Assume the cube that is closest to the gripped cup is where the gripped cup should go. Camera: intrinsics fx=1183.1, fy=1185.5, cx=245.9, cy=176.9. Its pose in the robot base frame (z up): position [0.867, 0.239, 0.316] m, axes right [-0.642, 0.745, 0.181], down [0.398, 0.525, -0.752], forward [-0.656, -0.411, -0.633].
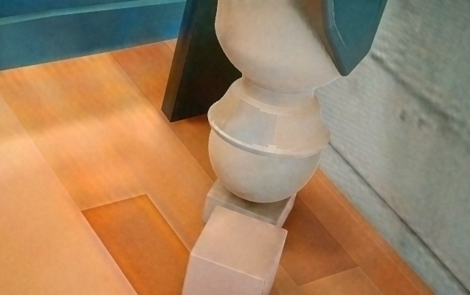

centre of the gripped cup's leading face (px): (268, 129)
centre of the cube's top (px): (239, 241)
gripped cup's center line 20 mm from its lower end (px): (279, 75)
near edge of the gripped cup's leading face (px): (260, 157)
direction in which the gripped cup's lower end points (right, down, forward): [-0.18, 0.86, 0.47]
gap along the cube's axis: 49.7 mm
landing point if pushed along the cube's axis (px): (241, 237)
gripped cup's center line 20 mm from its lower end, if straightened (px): (280, 81)

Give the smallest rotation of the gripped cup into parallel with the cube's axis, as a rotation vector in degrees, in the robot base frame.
[-7, 8, 0]

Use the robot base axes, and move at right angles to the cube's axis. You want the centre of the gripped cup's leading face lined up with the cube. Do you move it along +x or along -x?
+x

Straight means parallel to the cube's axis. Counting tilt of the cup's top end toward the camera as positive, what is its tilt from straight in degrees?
-11°

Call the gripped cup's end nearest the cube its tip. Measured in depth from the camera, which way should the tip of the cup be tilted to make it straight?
Away from the camera

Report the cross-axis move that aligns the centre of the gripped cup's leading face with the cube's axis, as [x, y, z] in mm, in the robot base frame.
[1.8, 0.8, 0.0]

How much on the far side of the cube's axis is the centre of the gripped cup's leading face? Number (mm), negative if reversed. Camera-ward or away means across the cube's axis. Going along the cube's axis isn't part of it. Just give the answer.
1.9

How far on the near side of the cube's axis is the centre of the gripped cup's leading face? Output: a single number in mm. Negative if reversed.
-1.9
